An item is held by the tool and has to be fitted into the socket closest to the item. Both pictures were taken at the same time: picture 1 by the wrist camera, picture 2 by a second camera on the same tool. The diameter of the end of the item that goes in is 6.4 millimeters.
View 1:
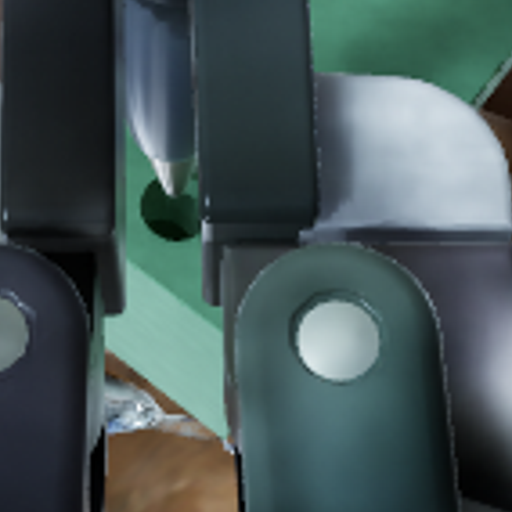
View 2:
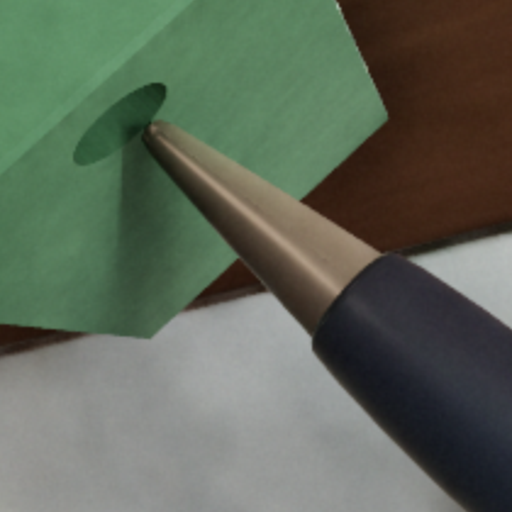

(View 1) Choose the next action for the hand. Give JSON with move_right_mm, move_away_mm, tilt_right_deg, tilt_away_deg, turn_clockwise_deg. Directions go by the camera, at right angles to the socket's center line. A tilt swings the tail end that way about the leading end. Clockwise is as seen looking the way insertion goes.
{"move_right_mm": 0.6, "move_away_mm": -1.5, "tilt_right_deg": 6, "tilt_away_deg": -1, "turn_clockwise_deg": 0}
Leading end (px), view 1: (175, 189)
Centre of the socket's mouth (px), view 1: (175, 207)
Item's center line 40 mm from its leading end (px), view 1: (175, 22)
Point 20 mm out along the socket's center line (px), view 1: (197, 142)
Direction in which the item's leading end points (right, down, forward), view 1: [0.10, 0.41, 0.90]
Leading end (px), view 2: (148, 127)
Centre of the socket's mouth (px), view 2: (120, 124)
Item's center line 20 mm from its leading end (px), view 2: (388, 337)
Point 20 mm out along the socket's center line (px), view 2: (340, 363)
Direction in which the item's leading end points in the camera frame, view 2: [-0.76, -0.64, 0.13]
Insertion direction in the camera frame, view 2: [-0.69, -0.72, 0.11]
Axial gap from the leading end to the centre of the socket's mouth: 0.9 mm
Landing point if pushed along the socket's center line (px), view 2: (138, 116)
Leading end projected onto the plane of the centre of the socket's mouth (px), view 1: (174, 192)
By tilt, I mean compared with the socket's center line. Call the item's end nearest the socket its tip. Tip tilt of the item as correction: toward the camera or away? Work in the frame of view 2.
As correction, the tip should be tilted 2° toward the camera.
